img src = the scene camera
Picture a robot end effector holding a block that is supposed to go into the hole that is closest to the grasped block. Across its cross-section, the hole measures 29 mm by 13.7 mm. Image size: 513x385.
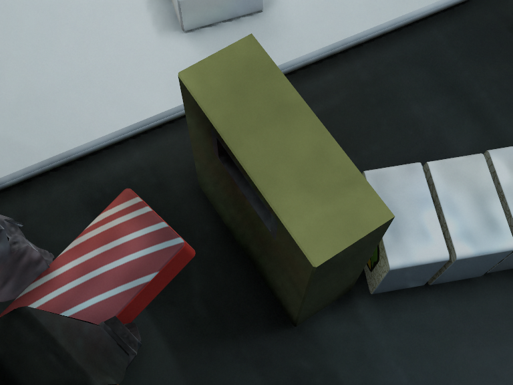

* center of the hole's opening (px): [243, 184]
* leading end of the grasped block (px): [162, 219]
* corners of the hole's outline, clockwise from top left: [216, 137], [271, 215], [270, 231], [218, 157]
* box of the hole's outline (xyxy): [216, 137, 271, 231]
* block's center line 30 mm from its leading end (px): [88, 296]
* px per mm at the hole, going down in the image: 3.4
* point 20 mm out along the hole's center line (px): [184, 219]
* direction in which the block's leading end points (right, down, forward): [0.69, -0.72, 0.12]
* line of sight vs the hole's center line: 78.2°
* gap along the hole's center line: 25.2 mm
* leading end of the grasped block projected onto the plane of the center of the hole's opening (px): [236, 176]

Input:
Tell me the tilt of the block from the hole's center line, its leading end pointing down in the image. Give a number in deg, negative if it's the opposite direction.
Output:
-15.3

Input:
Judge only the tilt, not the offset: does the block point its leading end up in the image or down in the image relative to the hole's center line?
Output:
up

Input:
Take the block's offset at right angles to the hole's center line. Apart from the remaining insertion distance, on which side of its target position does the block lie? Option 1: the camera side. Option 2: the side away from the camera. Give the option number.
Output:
2

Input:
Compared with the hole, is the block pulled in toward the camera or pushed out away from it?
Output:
Pushed out

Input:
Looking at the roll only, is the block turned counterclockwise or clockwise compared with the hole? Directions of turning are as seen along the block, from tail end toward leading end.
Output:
counterclockwise

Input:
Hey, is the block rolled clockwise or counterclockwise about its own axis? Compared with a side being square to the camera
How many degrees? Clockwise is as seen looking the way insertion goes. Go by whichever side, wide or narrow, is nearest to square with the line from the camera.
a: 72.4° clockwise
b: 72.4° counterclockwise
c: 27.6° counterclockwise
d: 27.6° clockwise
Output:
c

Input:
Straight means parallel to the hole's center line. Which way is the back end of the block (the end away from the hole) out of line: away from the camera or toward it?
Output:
Away from the camera

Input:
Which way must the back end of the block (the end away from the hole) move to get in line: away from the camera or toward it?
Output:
Toward it

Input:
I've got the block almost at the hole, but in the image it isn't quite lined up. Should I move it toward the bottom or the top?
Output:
bottom

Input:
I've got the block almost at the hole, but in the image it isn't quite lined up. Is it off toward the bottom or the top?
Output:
top

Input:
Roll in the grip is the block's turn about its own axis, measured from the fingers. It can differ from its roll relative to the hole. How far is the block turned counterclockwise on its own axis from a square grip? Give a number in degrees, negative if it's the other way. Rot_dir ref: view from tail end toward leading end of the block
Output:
5.7
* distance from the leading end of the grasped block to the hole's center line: 4.2 mm
